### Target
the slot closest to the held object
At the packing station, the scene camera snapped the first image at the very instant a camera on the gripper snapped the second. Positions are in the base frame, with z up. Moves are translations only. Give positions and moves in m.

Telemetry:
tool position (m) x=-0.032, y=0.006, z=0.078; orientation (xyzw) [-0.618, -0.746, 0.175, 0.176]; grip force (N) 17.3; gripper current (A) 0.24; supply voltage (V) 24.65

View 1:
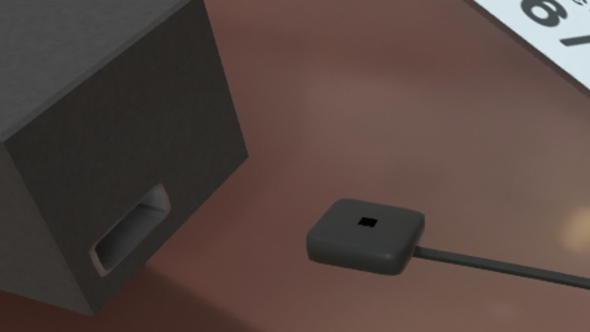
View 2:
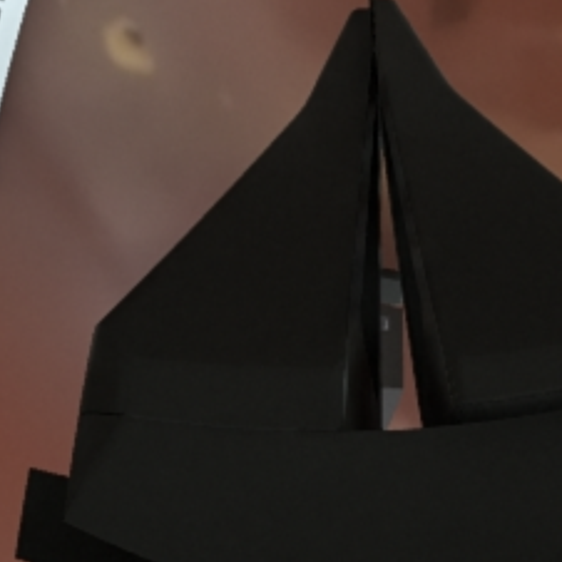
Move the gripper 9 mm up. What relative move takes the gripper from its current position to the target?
x=0.000, y=0.000, z=0.009
